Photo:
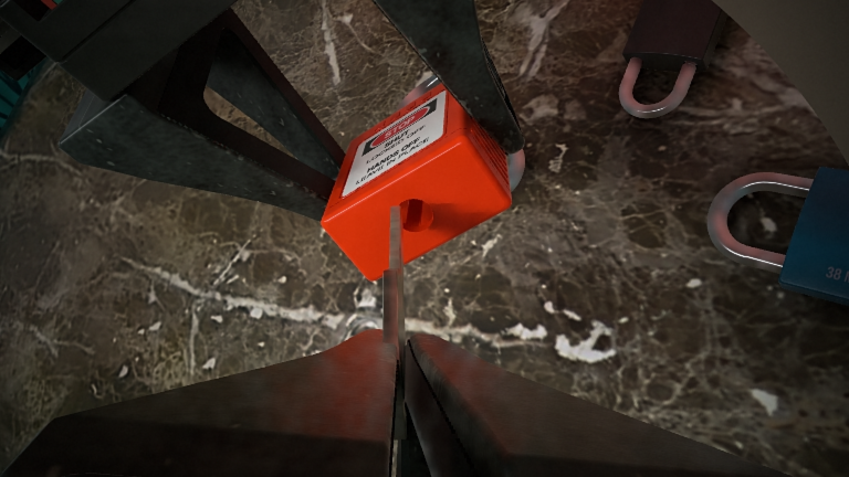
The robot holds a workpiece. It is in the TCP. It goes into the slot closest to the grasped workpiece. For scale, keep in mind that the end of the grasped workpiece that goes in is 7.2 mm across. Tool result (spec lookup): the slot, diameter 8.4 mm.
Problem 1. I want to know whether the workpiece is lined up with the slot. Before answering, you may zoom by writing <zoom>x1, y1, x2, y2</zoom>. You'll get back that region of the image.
<zoom>320, 150, 460, 290</zoom>
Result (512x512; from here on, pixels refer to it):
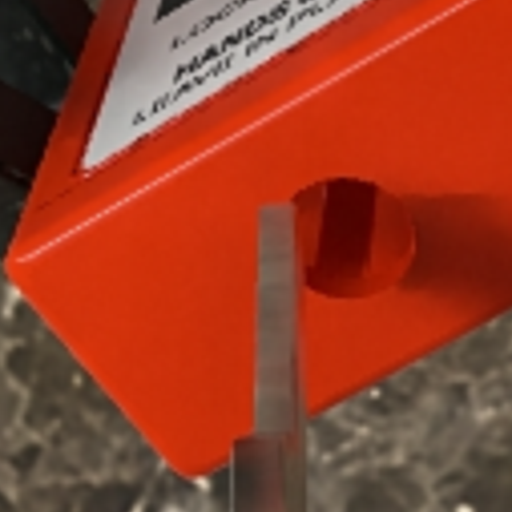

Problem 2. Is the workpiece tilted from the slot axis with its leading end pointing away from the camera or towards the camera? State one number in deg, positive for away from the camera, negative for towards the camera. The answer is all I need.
1.1

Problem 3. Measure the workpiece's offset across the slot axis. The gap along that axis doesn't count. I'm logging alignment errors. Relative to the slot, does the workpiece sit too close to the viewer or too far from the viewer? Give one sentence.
It sits too close to the viewer.

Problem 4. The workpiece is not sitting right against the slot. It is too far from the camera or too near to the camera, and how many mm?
Too near to the camera, by 2 mm.
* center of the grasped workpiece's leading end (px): (283, 235)
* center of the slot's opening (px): (345, 239)
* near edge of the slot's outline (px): (355, 177)
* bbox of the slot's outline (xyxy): [277, 177, 415, 298]
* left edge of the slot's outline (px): (276, 228)
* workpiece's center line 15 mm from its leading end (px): (281, 372)
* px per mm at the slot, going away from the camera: 14.5
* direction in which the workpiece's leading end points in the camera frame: [-0.03, -0.52, 0.86]
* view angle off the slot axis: 29.8°
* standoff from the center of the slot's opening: 4 mm
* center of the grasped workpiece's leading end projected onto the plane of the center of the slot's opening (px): (288, 206)
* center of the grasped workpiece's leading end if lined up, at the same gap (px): (342, 268)
